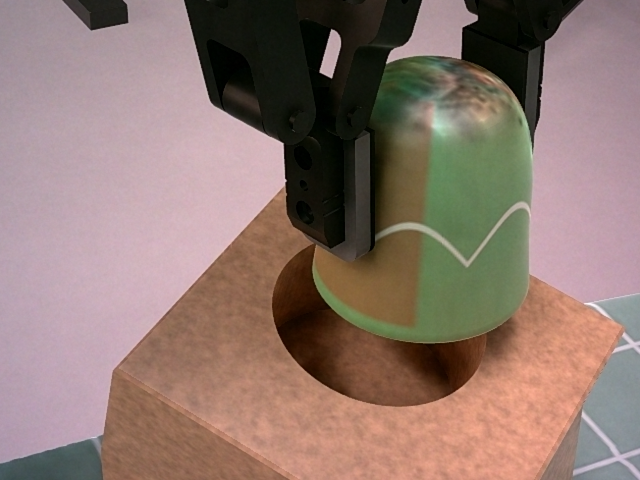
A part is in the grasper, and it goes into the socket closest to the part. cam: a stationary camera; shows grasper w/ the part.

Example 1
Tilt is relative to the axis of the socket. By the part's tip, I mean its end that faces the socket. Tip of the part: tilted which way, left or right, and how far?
12.7° to the right
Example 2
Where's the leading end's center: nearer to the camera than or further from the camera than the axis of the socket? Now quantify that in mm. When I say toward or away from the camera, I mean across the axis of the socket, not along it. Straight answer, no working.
12 mm further
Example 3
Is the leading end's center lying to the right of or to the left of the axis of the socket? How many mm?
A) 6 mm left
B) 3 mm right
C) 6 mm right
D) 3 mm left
C
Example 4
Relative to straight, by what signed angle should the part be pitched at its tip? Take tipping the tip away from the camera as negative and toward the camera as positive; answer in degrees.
-7.3°
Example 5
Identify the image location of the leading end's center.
(420,273)
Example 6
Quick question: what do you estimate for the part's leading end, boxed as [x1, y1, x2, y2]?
[313, 211, 529, 344]
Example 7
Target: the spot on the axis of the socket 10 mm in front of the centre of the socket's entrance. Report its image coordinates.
(388,293)
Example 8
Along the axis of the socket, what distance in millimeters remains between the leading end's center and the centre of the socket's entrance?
9 mm
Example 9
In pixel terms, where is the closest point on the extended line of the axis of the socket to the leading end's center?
(387,295)
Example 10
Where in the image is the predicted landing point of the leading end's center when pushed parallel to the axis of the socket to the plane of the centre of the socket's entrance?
(412,294)
